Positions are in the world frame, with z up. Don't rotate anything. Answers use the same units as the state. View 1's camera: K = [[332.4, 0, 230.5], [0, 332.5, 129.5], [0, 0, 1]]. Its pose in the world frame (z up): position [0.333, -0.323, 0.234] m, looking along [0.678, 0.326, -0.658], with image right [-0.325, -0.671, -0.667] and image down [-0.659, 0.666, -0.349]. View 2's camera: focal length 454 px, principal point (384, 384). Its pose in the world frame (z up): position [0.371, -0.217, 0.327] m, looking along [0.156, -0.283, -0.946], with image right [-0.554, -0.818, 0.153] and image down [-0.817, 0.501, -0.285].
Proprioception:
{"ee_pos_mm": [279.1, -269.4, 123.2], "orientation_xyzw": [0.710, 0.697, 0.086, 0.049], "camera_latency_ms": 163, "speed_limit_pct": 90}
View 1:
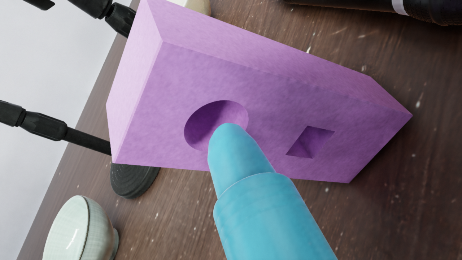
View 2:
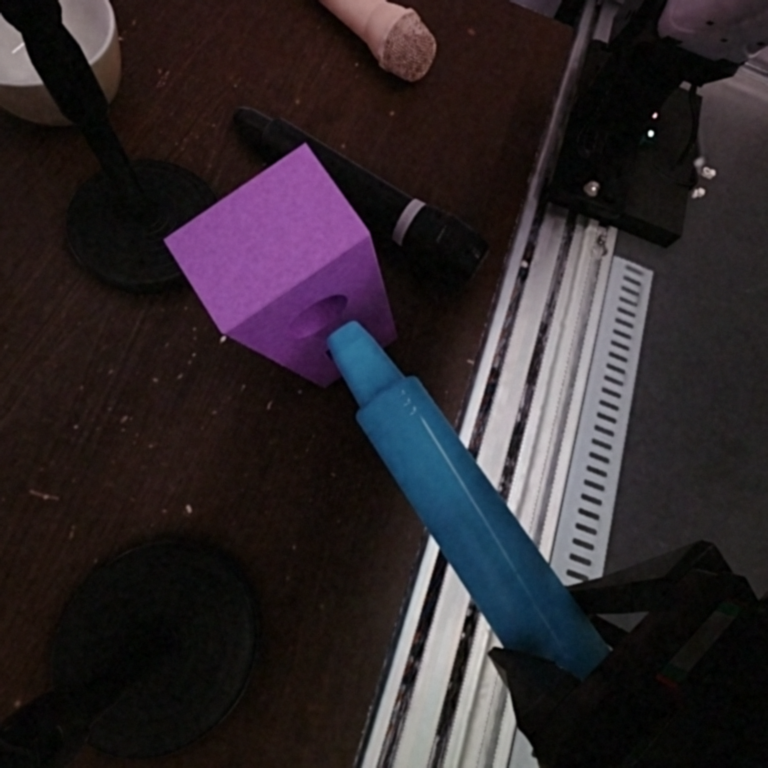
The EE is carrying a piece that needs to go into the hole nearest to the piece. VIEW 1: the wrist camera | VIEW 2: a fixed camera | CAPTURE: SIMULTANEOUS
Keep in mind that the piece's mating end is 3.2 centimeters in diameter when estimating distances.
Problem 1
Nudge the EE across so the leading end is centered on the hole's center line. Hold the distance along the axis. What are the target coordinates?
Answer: [279.1, -265.0, 118.5]
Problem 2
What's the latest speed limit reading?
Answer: 90%
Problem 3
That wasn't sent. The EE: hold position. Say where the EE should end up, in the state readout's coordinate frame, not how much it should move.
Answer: [279.1, -269.4, 123.2]
